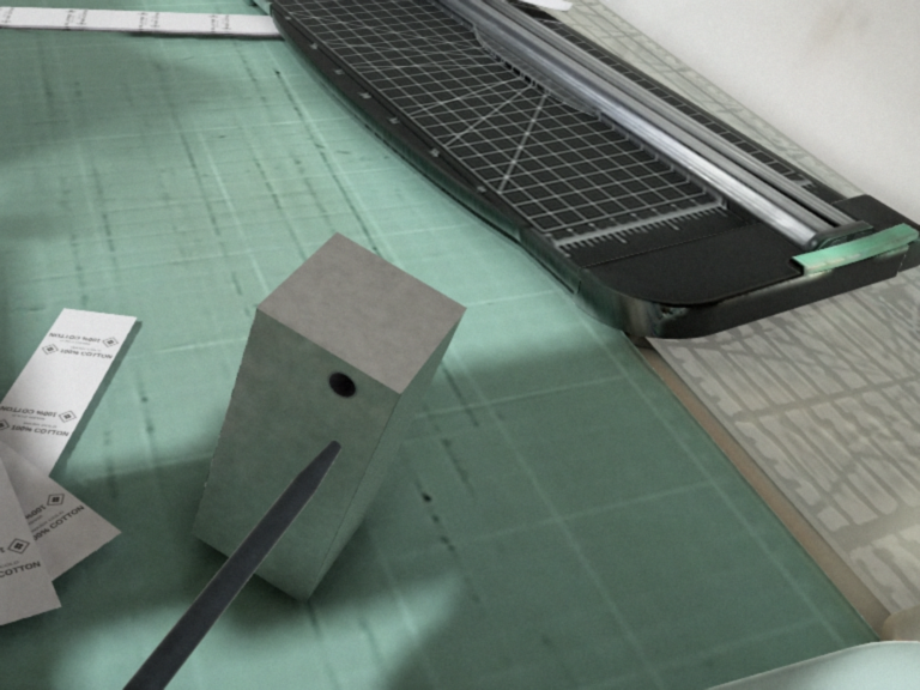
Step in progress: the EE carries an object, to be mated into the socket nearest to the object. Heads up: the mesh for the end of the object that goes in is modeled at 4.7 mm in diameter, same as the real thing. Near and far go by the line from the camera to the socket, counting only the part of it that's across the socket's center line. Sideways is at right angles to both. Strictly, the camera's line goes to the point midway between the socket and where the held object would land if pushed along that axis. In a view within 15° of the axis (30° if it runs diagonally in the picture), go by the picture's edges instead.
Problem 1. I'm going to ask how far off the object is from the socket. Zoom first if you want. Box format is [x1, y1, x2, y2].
[220, 370, 450, 600]
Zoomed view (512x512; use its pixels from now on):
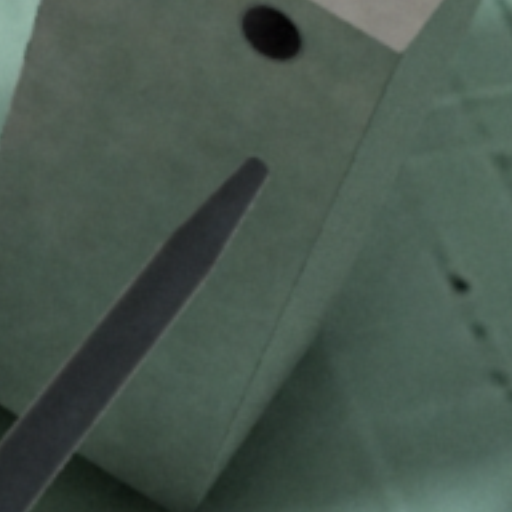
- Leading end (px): [256, 168]
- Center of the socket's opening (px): [271, 33]
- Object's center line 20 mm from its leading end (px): [133, 324]
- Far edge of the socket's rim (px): [257, 50]
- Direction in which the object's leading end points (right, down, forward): [0.39, -0.53, 0.75]
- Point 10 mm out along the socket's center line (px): [215, 98]
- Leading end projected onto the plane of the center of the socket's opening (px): [324, 83]
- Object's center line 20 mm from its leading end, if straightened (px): [133, 323]
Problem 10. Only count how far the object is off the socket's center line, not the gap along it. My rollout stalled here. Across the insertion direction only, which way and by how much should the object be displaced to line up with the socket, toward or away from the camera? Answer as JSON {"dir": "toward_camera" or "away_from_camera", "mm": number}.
{"dir": "toward_camera", "mm": 0.7}
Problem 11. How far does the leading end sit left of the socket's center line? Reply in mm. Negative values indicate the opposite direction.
-6.5
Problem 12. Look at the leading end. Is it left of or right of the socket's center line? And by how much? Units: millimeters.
6.5 mm right
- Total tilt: 0°
